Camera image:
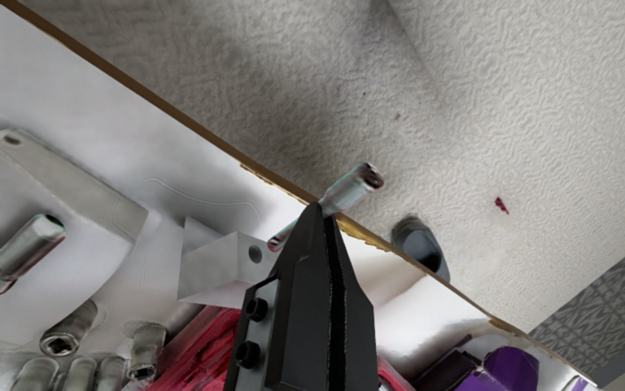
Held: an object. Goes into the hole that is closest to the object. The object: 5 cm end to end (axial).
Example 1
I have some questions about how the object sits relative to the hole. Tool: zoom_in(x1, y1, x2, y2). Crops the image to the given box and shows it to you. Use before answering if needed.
zoom_in(230, 200, 330, 300)
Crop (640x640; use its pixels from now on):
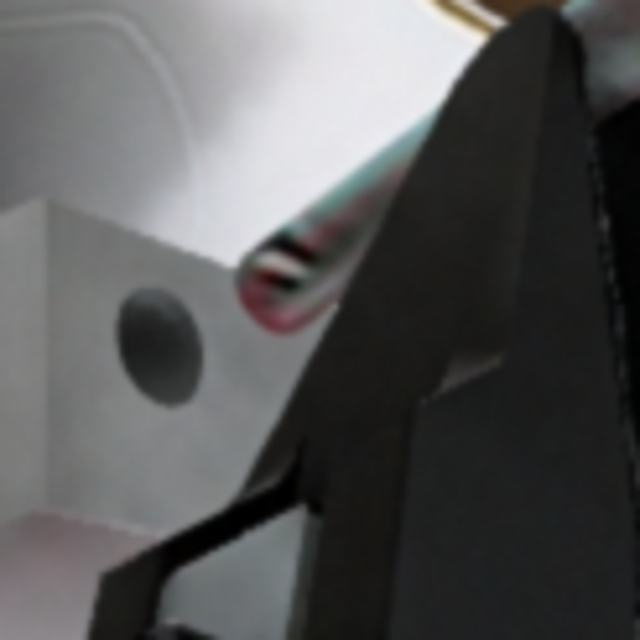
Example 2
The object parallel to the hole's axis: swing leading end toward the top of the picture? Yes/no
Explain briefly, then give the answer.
Leading end at (264, 298)
20 mm back along its center line: (505, 126)
If it were straight, that would be at (540, 189)
The difference has a component of 71.4 px toward the top of the picture
At about 18.39 px/mm, that's 71.4 / 18.39 = 3.9 mm
Its tail end leans asin(3.9 / 20) = 11° that way, so its leading end points toward the bottom of the picture
=> yes
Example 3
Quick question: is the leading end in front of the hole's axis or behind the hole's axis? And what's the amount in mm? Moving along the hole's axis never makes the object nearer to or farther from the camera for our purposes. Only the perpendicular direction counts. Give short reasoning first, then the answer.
Leading end at (264, 298), hole at (161, 345)
Gap along the axis ≈ 5.5 mm
Pushed straight in, it lands at (195, 325)
Its miss has a component of 39.2 px away from the viewer
Scale that way ≈ 10.87 px/mm
Offset = 39.2 / 10.87 = 3.6 mm
=> behind, 3.6 mm
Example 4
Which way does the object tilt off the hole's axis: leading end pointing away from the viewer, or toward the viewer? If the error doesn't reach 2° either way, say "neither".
neither
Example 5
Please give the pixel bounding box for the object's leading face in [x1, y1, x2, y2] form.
[227, 255, 300, 341]
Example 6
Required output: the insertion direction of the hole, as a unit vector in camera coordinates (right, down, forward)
[-0.81, 0.37, 0.45]
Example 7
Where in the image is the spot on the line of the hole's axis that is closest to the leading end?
(231, 317)
